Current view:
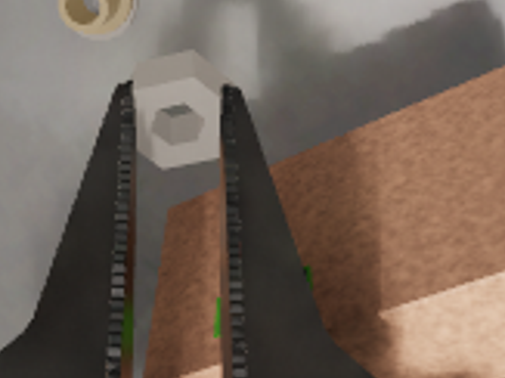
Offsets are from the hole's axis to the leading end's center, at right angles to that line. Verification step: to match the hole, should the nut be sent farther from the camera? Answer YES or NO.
YES

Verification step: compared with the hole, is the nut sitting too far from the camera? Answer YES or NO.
NO

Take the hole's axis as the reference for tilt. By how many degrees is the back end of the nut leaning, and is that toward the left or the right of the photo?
14°, toward the left.

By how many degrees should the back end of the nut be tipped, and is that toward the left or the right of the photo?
14°, toward the right.

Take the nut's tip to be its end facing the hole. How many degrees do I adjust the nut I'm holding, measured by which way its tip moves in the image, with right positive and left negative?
-14°

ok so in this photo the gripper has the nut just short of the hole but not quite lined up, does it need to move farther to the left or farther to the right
farther to the left

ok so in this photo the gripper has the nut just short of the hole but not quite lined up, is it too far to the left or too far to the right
too far to the right
